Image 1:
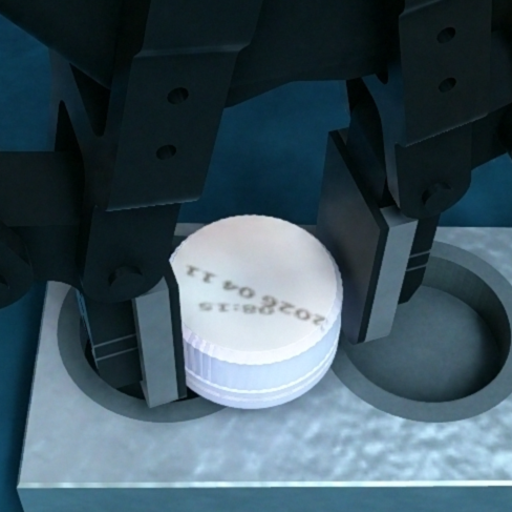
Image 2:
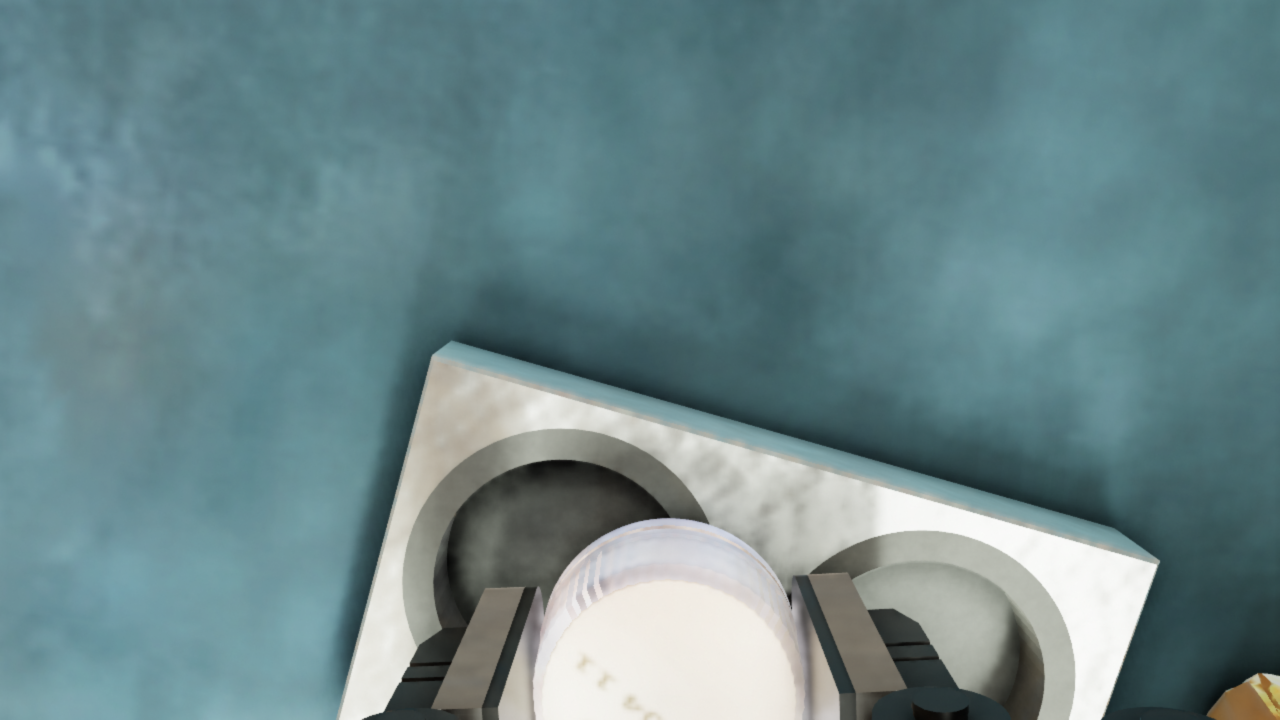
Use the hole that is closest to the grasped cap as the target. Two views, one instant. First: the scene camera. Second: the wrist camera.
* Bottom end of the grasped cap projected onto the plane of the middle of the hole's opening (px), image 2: (668, 636)
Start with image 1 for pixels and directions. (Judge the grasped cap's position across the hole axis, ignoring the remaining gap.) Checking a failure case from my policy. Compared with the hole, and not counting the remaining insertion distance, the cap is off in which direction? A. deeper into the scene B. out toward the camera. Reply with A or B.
B
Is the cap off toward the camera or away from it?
toward
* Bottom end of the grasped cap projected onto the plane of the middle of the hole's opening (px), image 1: (250, 335)
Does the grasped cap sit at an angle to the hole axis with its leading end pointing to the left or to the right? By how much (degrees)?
0°
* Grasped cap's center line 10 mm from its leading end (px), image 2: (669, 671)
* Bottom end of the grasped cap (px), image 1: (250, 331)
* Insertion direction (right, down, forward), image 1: [-0.07, 0.64, 0.77]
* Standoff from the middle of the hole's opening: 1.4 mm
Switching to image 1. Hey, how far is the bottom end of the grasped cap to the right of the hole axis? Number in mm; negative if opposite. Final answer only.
+15.2
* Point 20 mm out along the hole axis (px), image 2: (549, 644)
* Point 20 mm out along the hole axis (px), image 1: (166, 258)
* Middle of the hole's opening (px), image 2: (562, 586)
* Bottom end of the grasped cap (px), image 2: (668, 640)
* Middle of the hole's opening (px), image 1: (169, 322)
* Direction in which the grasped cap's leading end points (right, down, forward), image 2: [0.01, -0.14, 0.99]
